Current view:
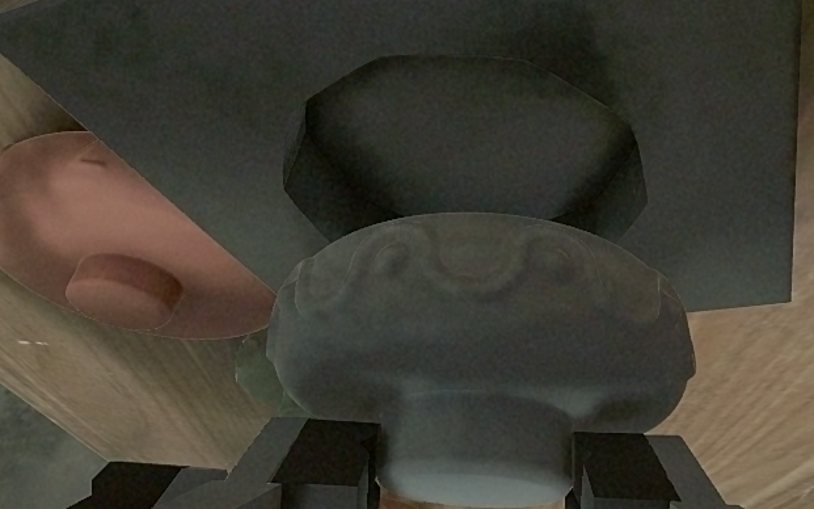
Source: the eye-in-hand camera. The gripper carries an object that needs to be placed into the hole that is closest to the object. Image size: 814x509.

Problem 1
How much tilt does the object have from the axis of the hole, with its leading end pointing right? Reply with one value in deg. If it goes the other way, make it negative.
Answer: -1
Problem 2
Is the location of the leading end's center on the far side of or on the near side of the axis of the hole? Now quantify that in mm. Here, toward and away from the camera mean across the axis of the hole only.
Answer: Far side, 1 mm
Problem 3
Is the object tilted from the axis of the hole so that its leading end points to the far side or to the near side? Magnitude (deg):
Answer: Near side, 4°
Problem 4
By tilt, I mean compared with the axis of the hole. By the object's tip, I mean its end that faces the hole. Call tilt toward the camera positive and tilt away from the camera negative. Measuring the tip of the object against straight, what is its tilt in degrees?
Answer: +4°
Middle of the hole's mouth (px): (462, 195)
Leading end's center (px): (482, 300)
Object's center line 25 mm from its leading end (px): (473, 476)
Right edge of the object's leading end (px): (654, 312)
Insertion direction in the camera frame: [0.06, -0.73, 0.68]
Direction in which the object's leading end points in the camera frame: [0.05, -0.77, 0.64]
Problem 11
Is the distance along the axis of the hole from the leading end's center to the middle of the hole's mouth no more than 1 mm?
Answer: No
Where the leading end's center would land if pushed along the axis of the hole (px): (489, 200)
